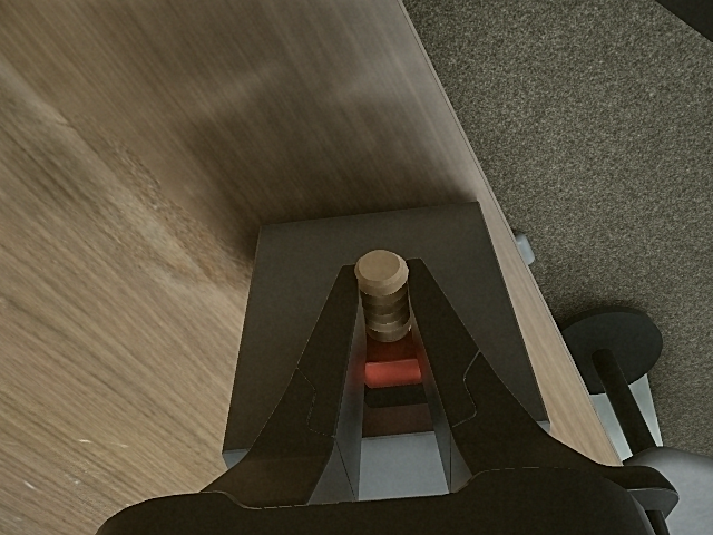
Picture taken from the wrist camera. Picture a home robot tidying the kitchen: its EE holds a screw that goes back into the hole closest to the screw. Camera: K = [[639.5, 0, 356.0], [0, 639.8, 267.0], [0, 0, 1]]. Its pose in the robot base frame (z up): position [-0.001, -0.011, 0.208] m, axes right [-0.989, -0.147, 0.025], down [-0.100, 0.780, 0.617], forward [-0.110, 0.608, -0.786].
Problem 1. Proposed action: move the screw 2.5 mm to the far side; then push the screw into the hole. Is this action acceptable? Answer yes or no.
No. That move goes the wrong way. Swing the screw's back end 10 degrees to the far side, pivoting on its leading end. Move the screw 2.5 mm to the near side. Then slide it straight in.
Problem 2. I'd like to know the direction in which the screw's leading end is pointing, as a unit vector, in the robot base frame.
[-0.26, 0.95, -0.18]
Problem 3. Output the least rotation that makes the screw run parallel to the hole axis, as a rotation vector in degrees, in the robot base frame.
[10, 3, 0]
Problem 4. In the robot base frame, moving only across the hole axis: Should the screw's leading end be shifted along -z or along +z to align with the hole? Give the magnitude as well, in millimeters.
2.5 mm +z
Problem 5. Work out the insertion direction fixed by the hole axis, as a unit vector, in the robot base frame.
[-0.26, 0.96, 0.00]
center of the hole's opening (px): [396, 366]
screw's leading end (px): [391, 348]
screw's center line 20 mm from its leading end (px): [385, 304]
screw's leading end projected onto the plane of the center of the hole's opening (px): [393, 360]
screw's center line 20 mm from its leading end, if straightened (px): [385, 293]
